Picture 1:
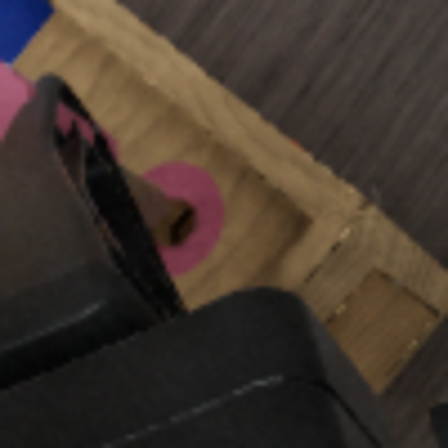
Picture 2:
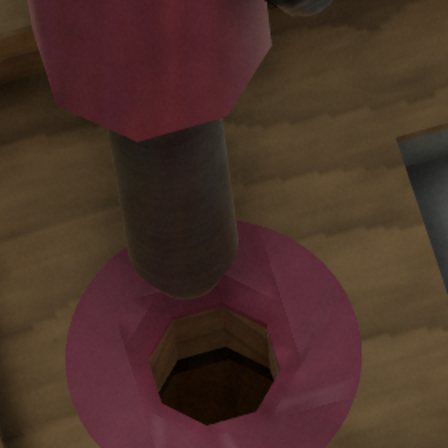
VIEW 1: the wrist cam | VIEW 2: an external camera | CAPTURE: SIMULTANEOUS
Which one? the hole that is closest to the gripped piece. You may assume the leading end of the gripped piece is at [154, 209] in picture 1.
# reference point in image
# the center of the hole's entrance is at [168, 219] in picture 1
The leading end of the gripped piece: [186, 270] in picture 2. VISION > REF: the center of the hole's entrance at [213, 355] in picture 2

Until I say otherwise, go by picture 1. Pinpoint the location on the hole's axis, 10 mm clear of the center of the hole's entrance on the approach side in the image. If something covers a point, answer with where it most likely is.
[143, 204]
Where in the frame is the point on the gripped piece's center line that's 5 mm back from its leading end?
[143, 203]
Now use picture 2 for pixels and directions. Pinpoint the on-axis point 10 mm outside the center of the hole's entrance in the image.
[208, 304]
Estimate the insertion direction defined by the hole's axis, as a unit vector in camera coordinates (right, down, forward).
[0.05, 0.41, 0.91]
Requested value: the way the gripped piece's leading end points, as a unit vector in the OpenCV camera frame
[0.08, 0.51, 0.86]
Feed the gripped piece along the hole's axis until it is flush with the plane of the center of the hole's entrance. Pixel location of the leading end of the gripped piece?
[193, 326]
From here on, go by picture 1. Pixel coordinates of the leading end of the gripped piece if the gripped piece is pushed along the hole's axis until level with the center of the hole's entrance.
[181, 224]
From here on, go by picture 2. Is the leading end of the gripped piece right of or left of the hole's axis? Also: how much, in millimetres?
Left, 1.3 mm
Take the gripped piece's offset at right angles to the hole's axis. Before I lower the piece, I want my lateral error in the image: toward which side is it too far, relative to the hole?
The left.
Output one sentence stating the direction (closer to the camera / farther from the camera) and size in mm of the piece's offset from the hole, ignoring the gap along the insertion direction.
The piece is 2.5 mm farther from the camera.
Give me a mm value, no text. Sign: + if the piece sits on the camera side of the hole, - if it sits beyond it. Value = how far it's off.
-2.5
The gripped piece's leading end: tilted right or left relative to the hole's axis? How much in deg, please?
Right, 1°
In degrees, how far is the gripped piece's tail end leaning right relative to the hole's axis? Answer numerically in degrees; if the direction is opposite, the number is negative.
-1
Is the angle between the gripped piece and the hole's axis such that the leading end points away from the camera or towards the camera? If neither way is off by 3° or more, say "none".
Towards
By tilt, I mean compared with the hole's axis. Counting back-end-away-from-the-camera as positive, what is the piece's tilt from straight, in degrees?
6 degrees
